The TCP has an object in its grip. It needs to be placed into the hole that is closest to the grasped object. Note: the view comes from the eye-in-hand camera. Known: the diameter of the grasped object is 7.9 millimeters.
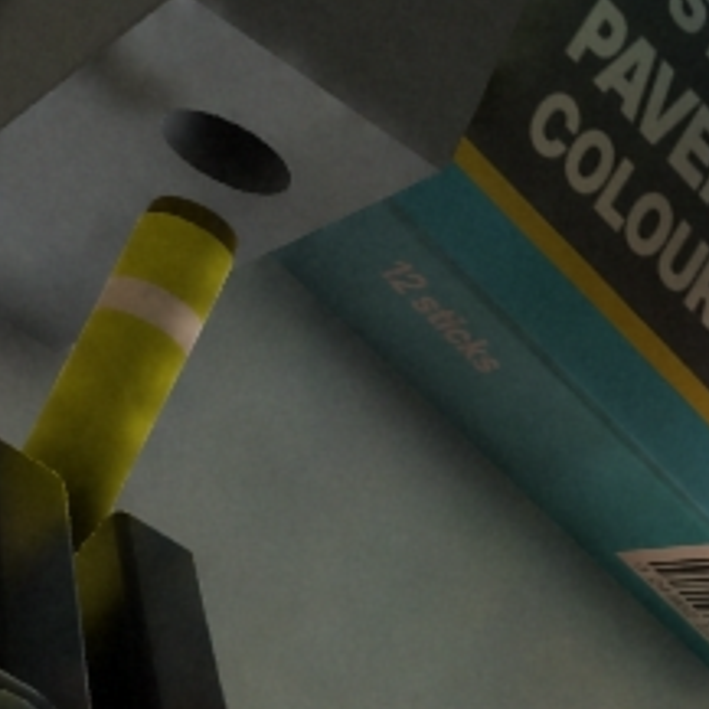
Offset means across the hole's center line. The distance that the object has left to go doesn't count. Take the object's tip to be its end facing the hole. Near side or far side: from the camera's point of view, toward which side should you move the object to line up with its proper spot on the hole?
Far side
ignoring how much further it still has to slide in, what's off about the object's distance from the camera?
it's too close
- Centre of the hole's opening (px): (225, 152)
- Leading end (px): (196, 220)
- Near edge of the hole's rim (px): (239, 125)
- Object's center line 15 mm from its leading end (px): (112, 388)
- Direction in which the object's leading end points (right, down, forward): [0.41, -0.88, 0.25]
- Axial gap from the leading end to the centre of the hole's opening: 6.8 mm
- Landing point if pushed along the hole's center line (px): (233, 146)
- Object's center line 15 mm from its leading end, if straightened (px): (112, 388)
